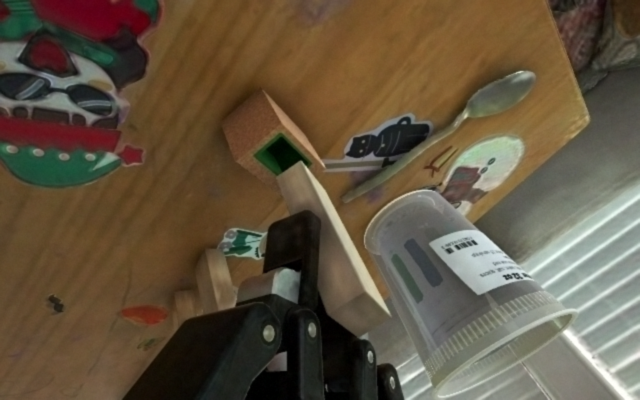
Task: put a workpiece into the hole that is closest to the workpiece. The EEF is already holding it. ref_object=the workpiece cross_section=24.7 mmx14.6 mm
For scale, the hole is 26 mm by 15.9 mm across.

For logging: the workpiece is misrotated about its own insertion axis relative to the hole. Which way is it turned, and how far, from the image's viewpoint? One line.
clockwise 5 degrees
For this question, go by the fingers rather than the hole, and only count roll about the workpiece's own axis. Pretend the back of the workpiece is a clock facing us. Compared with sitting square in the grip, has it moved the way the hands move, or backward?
It has moved the way the hands move, 6°.
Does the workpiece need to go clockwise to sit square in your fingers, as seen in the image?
No
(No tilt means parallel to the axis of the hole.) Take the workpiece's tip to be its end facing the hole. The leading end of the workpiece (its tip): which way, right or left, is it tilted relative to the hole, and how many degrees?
Right, 3°
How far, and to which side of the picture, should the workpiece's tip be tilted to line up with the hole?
3° to the left
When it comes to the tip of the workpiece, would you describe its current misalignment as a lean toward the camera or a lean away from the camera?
Away
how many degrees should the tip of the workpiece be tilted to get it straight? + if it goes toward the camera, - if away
+6°
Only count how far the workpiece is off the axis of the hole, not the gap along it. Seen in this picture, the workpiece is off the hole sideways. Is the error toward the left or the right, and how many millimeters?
Toward the right, 1.9 mm
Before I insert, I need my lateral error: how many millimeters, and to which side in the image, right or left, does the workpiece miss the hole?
1.9 mm, right
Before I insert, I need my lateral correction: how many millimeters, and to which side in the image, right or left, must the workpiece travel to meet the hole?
1.9 mm, left
